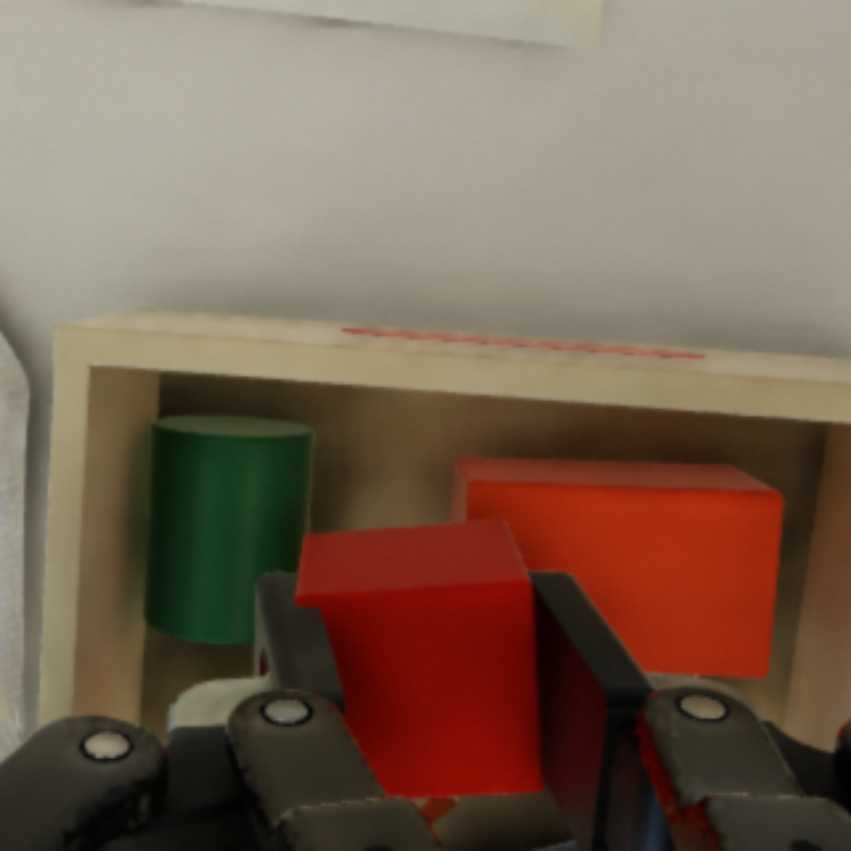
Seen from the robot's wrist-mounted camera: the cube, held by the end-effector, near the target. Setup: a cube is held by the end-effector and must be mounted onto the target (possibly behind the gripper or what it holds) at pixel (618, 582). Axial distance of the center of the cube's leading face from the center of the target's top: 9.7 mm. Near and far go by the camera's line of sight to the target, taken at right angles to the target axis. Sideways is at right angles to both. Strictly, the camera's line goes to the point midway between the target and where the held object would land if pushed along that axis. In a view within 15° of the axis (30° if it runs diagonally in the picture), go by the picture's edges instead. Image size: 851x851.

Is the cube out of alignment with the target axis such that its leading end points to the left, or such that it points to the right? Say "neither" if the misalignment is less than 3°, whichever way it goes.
neither
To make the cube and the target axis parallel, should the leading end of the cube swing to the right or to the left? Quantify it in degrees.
left, 2°
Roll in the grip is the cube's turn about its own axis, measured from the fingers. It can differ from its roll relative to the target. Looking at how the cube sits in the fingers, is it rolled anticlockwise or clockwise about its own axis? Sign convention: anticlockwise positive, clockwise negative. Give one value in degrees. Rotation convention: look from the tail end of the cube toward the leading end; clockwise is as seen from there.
+7
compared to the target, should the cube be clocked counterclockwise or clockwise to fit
clockwise
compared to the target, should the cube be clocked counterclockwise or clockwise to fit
clockwise
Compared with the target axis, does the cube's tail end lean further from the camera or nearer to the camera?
further
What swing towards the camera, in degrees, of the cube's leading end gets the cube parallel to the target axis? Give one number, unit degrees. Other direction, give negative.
-4
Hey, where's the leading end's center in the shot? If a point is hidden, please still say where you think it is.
[411, 617]
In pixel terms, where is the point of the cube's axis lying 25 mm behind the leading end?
[418, 684]
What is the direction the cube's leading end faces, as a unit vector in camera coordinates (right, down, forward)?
[0.11, -0.24, 0.97]
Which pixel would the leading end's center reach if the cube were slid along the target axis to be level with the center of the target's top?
[408, 600]
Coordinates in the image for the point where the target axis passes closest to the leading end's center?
[632, 598]
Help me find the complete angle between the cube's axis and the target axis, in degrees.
5°
